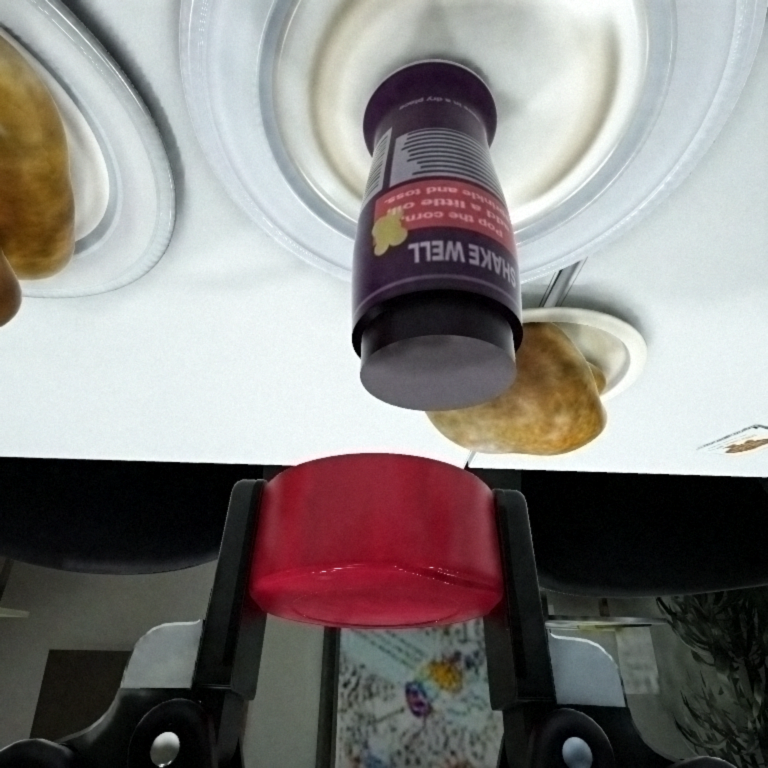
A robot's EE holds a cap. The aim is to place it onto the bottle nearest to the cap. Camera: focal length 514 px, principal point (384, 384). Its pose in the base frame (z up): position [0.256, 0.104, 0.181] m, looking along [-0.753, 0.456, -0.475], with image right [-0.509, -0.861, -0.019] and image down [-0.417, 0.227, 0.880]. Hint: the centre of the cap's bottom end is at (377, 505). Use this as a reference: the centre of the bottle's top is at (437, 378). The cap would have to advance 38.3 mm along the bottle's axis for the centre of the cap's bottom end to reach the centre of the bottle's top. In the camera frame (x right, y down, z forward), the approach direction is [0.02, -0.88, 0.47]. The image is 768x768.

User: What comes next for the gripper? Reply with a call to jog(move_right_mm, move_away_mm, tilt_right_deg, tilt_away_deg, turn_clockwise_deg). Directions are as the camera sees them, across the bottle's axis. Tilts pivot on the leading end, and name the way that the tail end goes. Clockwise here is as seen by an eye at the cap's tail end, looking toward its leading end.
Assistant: jog(14.5, 12.2, -1, 7, 0)
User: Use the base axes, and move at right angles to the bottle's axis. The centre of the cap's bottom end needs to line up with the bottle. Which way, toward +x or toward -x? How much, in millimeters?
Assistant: 17.5 mm -x
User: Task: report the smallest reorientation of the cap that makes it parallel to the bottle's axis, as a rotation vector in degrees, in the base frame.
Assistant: [-4, -6, 0]
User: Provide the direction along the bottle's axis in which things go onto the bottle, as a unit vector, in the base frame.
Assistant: [0.00, 0.00, -1.00]
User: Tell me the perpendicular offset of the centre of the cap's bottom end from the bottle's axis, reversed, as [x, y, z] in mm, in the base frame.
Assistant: [-17.5, -7.2, 0.0]
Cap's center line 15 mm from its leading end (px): (376, 577)
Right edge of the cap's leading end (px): (493, 504)
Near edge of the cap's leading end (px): (369, 451)
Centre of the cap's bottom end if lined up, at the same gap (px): (442, 520)
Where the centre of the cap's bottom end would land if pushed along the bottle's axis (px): (381, 355)
